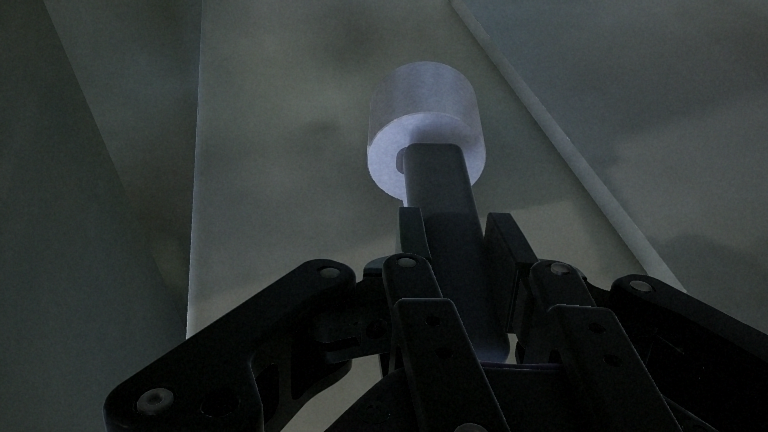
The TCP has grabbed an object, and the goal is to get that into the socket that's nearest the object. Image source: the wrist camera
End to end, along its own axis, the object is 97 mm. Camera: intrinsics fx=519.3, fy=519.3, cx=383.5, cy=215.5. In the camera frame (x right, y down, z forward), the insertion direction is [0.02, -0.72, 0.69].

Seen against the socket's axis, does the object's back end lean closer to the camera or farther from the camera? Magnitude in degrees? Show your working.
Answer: Leading end at (431, 151)
50 mm back along its center line: (447, 242)
If it were straight, that would be at (438, 245)
The difference has a component of 2.0 px closer to the camera
At about 1.91 px/mm, that's 2.0 / 1.91 = 1.0 mm
Its back end leans asin(1.0 / 50) = 1° that way, so its leading end points farther from the camera
Answer: 1° closer
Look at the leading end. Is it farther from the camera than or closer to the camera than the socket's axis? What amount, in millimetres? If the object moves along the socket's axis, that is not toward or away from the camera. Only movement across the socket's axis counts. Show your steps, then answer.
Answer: Leading end at (431, 151), socket at (426, 162)
Gap along the axis ≈ 7.5 mm
Pushed straight in, it lands at (430, 140)
Its miss has a component of 21.4 px closer to the camera
Scale that way ≈ 1.83 px/mm
Offset = 21.4 / 1.83 = 11.7 mm
Answer: 11.7 mm closer
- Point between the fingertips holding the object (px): (452, 238)
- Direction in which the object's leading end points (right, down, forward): [-0.04, -0.70, 0.71]
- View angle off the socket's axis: 40°
